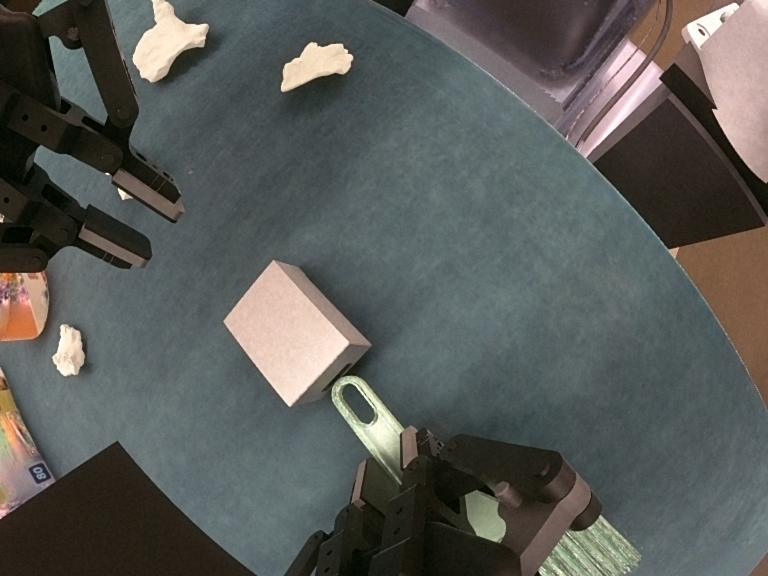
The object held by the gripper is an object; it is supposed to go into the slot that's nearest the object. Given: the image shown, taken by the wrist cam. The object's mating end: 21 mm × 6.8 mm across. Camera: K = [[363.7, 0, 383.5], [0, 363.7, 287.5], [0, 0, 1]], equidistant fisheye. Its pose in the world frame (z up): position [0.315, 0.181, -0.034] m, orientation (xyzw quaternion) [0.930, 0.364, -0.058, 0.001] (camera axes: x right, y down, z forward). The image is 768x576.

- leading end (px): [339, 379]
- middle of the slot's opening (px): [336, 377]
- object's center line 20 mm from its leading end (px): [361, 408]
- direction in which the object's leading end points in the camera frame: [-0.62, -0.71, 0.34]
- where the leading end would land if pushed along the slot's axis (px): [337, 378]
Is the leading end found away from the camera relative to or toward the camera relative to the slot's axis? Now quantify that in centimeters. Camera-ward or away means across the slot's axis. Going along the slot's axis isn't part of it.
Unclear from this view: probably between 0.10 cm toward and 1.00 cm away. I'd look again from closer, or from another side.
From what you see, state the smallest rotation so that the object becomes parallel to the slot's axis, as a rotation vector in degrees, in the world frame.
[-1, 3, 5]
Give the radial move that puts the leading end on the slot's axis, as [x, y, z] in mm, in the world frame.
[-0.6, 0.5, 2.8]
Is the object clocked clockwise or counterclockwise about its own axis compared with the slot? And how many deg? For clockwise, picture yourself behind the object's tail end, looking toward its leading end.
0°
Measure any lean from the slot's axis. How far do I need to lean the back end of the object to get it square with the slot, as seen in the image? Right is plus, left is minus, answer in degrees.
6°
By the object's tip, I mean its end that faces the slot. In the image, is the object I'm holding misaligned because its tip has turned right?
Yes
